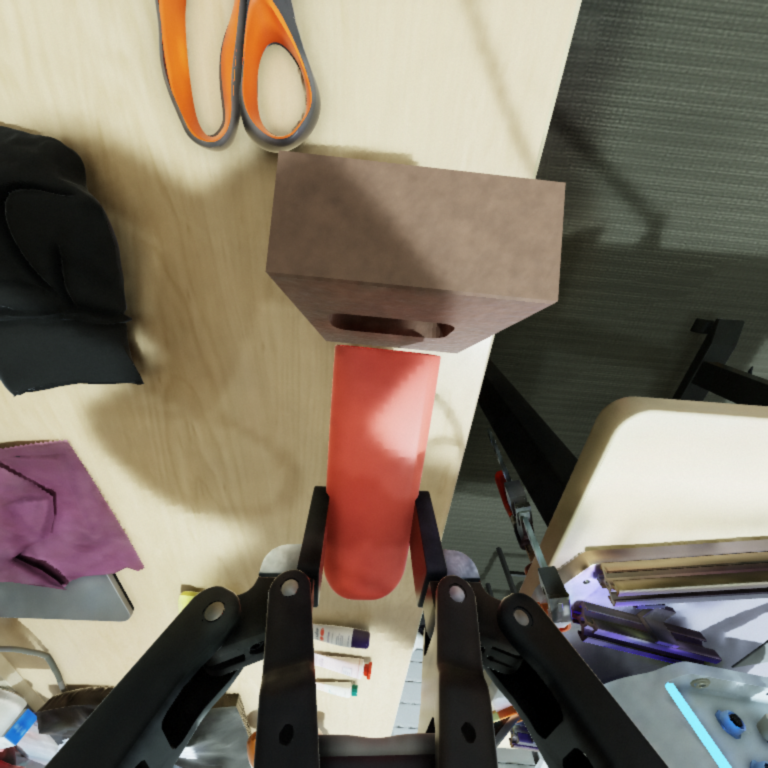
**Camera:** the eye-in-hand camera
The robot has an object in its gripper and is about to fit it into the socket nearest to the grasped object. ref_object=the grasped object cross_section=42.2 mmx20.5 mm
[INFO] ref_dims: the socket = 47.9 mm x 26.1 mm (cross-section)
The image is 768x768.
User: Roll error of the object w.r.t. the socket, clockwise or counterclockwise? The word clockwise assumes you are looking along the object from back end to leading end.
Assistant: clockwise
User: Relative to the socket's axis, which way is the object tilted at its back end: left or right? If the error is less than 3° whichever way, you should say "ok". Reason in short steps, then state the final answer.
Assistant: Leading end at [387, 349]
50 mm back along its center line: [375, 463]
If it were straight, that would be at [376, 472]
The difference has a component of 2.4 px left
At about 2.38 px/mm, that's 2.4 / 2.38 = 1.0 mm
Its back end leans asin(1.0 / 50) = 1° that way, so its leading end points right
=> ok
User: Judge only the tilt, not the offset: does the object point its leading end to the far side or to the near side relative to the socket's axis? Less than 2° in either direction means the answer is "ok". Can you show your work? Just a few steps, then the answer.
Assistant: If it were straight, the object would be seen about 81° from end-on
It's seen about 93° from end-on
Its back end leans 93 - 81 = 12° to the far side, so its leading end points to the near side
=> near side
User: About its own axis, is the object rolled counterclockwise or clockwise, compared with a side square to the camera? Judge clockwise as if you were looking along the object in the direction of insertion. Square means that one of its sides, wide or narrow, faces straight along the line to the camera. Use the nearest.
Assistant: clockwise
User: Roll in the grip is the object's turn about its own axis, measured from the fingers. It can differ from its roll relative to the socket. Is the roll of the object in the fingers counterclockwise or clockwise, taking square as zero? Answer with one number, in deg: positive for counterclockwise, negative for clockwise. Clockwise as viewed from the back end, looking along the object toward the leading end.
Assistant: 0
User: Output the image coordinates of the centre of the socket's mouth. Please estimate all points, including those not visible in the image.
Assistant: [390, 327]
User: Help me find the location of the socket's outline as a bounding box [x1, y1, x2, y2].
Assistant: [323, 311, 459, 339]
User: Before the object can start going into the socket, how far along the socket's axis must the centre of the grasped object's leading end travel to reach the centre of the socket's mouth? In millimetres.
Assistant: 8.1 mm
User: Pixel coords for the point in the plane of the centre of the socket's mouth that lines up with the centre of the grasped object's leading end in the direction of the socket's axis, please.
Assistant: [389, 330]
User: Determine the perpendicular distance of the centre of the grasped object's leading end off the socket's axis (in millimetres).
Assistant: 5.0 mm
